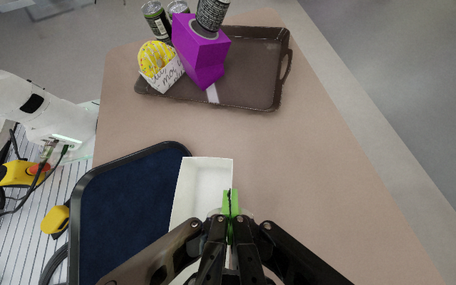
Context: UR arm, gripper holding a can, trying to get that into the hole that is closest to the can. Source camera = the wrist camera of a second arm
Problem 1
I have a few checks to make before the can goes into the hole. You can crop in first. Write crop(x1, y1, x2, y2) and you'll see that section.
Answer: crop(160, 0, 260, 100)
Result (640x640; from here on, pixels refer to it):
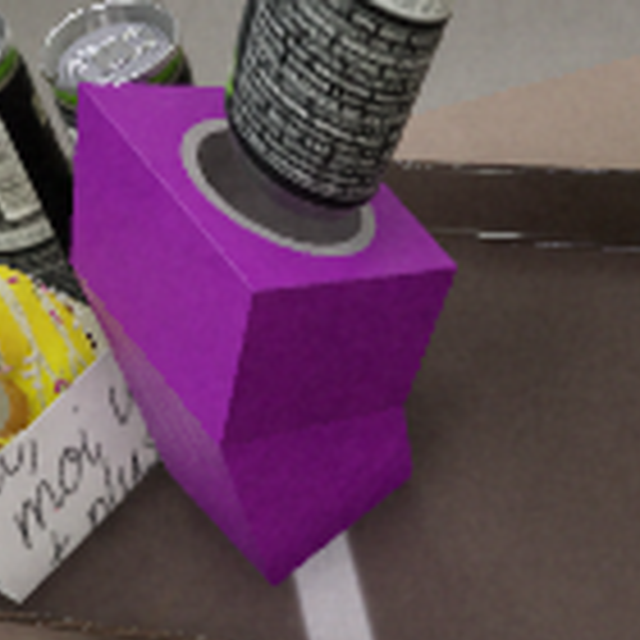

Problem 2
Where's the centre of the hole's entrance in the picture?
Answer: (282, 186)

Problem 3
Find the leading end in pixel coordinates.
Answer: (295, 168)

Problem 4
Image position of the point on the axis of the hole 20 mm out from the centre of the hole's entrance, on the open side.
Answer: (297, 117)

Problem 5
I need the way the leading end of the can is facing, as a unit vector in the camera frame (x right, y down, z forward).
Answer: [-0.45, 0.30, 0.84]

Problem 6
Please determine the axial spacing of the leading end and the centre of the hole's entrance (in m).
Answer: 0.0058 m

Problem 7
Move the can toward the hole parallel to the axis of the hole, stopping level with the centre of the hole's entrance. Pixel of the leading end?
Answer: (291, 187)

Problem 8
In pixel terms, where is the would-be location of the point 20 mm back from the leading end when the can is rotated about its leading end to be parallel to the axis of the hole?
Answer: (311, 97)

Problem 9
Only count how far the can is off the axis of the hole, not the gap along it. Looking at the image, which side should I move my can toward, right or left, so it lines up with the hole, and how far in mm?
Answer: Left, 3.0 mm

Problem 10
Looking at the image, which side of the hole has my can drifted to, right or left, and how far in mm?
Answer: Right, 3.0 mm

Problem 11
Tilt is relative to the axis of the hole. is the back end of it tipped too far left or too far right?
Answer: right

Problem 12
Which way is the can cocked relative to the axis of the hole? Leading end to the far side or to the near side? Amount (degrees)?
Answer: far side, 6°

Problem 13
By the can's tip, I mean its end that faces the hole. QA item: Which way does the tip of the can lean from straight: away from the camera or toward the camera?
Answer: The tip leans 6° away from the camera.

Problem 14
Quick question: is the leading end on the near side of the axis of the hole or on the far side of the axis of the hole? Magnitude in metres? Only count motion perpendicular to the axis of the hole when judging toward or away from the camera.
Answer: Can't tell exactly from this view: somewhere between 0.0060 m to the near side and 0.0060 m to the far side. I'd look again from closer, or from another side.
